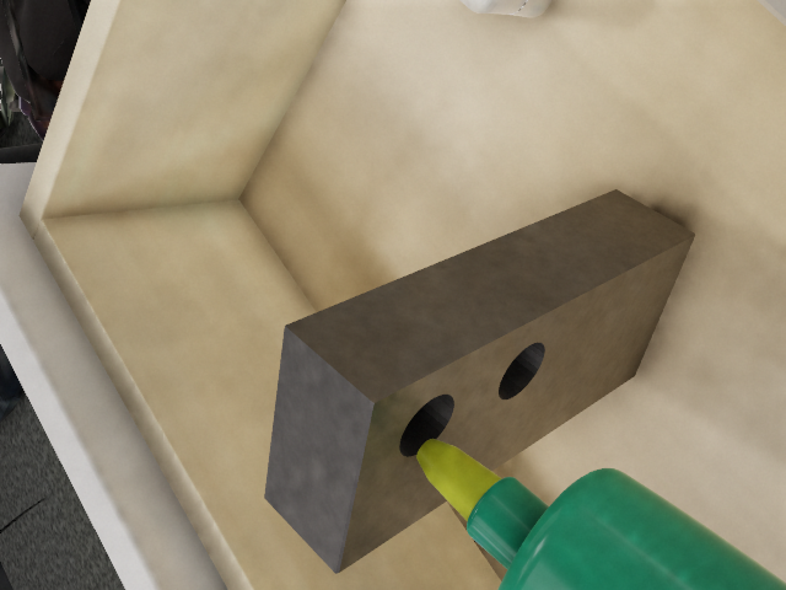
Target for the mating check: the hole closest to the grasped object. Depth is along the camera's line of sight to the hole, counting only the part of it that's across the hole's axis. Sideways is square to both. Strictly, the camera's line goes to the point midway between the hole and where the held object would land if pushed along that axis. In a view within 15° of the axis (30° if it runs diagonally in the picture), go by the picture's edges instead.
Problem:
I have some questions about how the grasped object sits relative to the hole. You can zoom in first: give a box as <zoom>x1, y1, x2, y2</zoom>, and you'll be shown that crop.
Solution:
<zoom>300, 310, 580, 590</zoom>
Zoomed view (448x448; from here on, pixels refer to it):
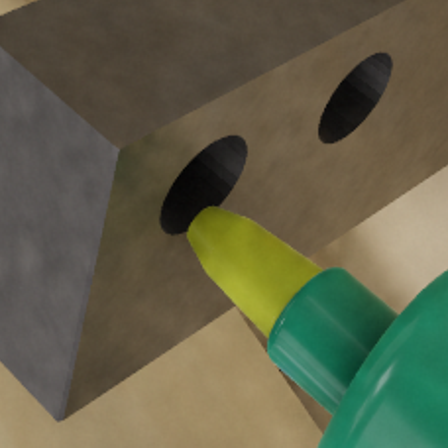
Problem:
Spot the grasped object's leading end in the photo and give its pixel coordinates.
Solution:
(200, 221)
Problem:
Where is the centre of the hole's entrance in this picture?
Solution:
(204, 185)
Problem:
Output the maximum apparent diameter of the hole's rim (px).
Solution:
122 px
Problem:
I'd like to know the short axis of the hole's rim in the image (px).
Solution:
51 px
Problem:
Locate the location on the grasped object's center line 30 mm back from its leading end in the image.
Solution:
(391, 386)
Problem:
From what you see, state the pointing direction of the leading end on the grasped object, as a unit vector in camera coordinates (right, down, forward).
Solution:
[-0.69, -0.53, 0.49]
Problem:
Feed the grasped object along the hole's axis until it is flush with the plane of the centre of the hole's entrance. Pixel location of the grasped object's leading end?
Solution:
(186, 209)
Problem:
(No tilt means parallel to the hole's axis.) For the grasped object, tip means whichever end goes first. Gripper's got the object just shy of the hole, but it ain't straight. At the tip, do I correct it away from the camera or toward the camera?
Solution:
Away
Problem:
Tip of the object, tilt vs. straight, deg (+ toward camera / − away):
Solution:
3°
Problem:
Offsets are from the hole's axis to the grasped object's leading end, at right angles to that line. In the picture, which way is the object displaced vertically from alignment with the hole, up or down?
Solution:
Down
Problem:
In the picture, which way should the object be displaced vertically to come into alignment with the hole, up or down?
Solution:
Up
